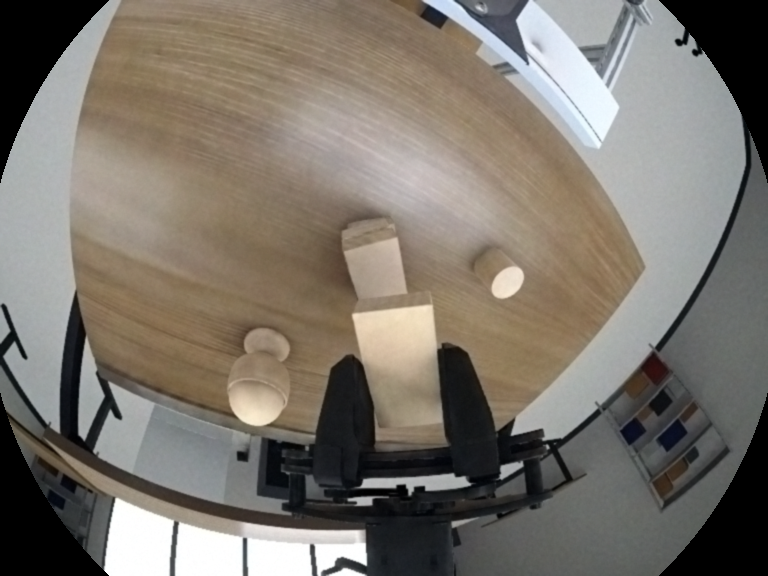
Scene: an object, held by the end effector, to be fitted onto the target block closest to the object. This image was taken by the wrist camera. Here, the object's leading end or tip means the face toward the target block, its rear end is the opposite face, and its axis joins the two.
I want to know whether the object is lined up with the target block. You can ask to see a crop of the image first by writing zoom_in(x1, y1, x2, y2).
zoom_in(300, 190, 610, 500)
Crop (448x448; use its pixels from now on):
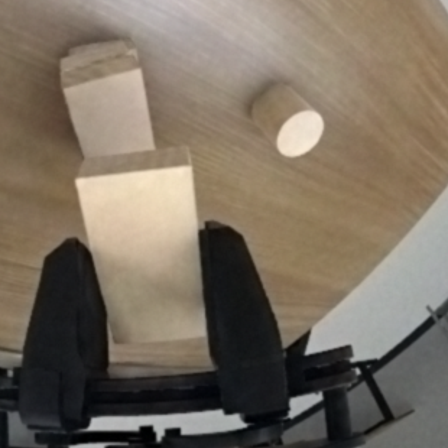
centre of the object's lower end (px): (149, 241)
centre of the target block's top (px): (117, 144)
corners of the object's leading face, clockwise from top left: (83, 158), (187, 144), (203, 307), (118, 314)
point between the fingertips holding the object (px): (146, 242)
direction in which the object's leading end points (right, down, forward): [0.09, -0.31, 0.95]
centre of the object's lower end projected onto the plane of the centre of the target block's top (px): (123, 153)
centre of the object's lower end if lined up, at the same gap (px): (142, 232)
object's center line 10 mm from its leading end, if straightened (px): (156, 266)
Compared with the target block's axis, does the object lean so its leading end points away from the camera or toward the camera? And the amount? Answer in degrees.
18 degrees away
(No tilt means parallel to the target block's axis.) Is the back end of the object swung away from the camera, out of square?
No
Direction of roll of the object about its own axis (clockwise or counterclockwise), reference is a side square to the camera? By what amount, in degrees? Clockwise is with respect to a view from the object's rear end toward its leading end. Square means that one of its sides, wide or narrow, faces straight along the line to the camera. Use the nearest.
10 degrees counterclockwise
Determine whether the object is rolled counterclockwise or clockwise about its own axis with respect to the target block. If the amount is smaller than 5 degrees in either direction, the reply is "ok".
ok
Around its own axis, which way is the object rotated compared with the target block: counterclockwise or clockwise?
clockwise
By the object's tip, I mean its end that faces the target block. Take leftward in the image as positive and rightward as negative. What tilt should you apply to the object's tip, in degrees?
10°
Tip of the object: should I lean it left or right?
Left.
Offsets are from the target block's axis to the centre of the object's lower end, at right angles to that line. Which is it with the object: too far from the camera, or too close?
Too far from the camera, 5.0 mm.
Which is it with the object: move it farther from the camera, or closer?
Move it closer to the camera, 5.0 mm.
